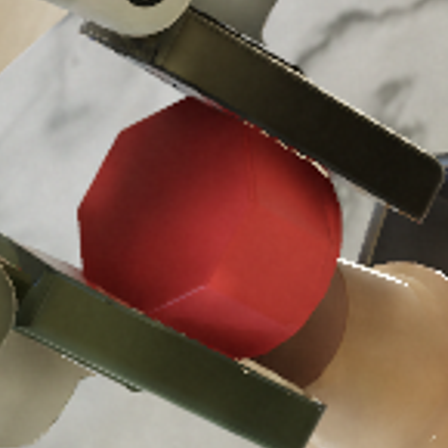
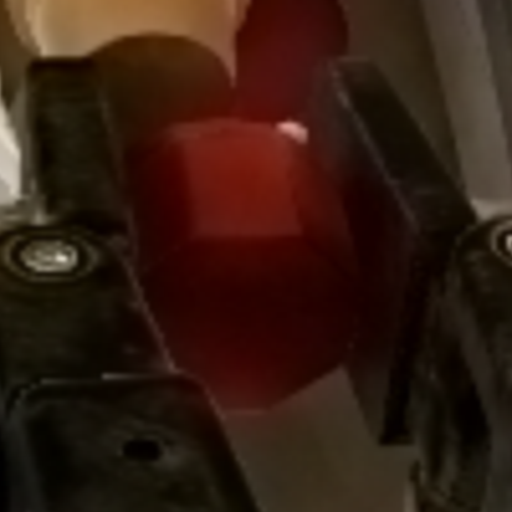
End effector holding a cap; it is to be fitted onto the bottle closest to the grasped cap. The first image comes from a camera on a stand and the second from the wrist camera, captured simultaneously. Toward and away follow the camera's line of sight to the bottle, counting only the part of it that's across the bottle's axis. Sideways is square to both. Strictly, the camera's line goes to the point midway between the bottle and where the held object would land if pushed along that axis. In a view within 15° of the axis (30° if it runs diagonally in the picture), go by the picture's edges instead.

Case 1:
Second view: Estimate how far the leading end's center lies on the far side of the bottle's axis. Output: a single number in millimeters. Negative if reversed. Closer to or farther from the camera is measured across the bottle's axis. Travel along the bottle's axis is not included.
4.1
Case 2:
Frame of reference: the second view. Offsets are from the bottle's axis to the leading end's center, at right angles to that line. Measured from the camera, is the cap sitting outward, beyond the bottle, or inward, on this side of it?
Outward
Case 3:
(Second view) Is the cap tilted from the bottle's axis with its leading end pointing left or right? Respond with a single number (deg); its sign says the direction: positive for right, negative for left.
-1
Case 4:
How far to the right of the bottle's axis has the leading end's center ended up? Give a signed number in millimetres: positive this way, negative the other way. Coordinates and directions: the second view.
4.3
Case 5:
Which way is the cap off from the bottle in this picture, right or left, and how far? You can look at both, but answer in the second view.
Right, 4.3 mm
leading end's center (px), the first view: x=253, y=255
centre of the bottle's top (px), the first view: x=283, y=322
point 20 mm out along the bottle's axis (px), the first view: x=168, y=265
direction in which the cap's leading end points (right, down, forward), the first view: [0.58, 0.32, 0.75]
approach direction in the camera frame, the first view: [0.57, 0.31, 0.76]
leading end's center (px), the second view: x=210, y=215
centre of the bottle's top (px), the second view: x=146, y=103
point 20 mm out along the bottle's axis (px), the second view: x=167, y=248
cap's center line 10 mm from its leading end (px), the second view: x=224, y=291
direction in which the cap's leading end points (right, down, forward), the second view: [0.00, -0.60, 0.80]
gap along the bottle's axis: 12.5 mm
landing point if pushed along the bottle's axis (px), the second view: x=195, y=127
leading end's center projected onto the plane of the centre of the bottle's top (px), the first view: x=323, y=291
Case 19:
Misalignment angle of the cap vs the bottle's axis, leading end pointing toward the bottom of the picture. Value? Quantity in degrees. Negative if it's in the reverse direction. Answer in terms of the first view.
1
